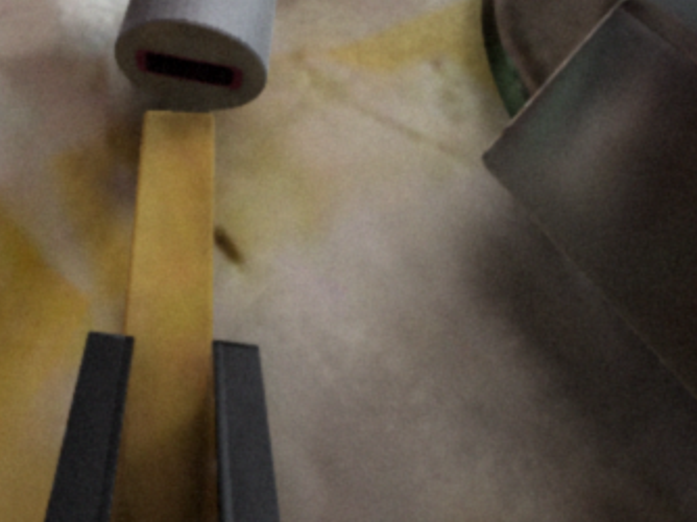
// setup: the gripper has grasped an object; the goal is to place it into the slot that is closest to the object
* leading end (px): (179, 112)
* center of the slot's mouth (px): (188, 69)
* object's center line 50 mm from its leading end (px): (161, 455)
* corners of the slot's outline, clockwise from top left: (144, 51), (234, 68), (231, 87), (145, 70)
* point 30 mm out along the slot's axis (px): (153, 223)
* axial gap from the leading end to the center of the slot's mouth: 0.86 cm
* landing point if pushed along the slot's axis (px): (187, 74)

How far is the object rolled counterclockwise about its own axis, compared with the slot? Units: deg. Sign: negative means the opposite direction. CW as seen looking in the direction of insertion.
-3

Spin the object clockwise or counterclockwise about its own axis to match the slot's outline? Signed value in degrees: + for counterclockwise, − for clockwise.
3

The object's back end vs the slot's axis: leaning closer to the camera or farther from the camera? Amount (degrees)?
farther, 8°

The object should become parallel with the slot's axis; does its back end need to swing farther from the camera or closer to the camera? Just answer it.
closer

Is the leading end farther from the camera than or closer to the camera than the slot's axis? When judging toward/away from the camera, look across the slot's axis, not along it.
farther

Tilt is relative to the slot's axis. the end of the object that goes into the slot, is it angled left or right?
left
